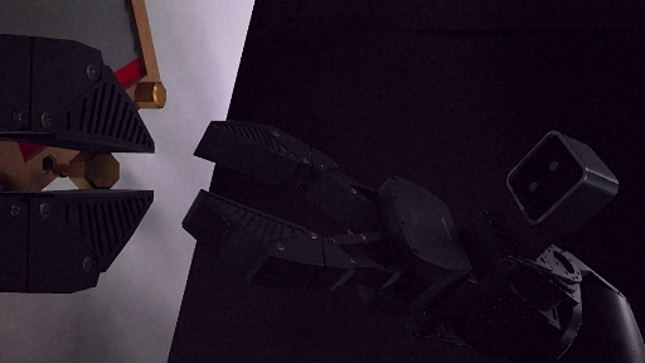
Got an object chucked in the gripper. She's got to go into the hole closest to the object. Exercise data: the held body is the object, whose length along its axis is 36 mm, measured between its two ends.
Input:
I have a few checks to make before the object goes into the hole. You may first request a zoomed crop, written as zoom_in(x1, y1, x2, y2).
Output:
zoom_in(20, 70, 150, 200)
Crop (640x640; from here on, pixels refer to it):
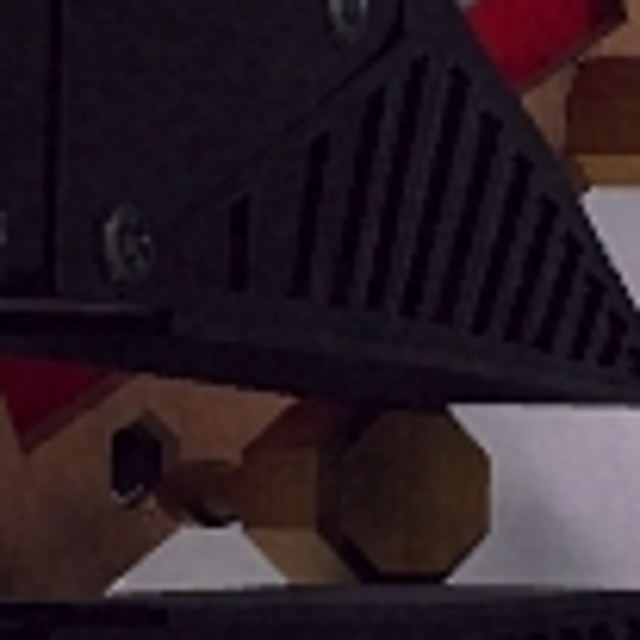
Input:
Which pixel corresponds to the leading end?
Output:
x=168, y=493
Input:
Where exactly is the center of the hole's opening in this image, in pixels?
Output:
x=145, y=465
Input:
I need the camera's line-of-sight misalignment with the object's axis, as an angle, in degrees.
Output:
28°
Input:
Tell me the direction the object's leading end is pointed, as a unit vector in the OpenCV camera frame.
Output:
[-0.82, -0.01, 0.57]
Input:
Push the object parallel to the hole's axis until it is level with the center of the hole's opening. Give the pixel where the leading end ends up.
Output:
x=123, y=491
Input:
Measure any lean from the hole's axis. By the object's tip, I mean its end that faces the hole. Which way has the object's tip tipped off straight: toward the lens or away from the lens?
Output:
Away from the lens, by 26°.
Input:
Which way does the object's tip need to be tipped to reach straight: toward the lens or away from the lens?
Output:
Toward the lens, by 26°.
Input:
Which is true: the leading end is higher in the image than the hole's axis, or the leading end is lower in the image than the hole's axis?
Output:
lower
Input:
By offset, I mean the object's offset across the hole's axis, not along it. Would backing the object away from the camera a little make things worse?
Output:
No
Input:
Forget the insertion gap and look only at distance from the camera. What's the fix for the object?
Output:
Move it away from the camera.
